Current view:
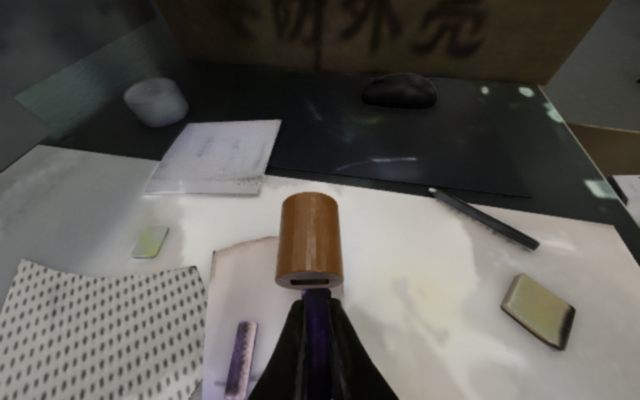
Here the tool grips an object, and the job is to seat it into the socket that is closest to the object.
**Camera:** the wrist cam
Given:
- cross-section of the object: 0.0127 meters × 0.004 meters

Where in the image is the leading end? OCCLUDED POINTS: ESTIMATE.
[316, 288]
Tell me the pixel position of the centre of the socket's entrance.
[309, 282]
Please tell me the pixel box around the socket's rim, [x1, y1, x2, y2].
[289, 279, 329, 285]
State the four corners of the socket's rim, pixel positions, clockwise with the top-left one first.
[289, 279], [329, 279], [328, 284], [291, 285]
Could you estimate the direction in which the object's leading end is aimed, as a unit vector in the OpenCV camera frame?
[-0.04, -0.94, 0.34]
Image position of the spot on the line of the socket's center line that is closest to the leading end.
[309, 290]
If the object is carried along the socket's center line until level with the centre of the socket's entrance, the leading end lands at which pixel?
[315, 279]
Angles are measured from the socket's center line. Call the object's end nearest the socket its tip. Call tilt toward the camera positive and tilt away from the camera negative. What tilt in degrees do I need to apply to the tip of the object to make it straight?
-16°
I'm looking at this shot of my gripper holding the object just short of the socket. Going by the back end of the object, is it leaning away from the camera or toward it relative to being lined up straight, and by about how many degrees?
Away from the camera, 16°
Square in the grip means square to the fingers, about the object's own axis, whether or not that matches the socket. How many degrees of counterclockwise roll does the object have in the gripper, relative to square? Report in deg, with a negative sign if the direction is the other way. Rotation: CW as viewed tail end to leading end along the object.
-7
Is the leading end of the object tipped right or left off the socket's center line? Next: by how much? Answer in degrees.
2° left
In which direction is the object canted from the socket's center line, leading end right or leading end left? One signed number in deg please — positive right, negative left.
-2
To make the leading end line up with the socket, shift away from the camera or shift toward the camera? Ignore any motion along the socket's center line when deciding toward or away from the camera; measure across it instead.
away
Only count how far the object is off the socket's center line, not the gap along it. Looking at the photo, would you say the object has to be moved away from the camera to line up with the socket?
Yes
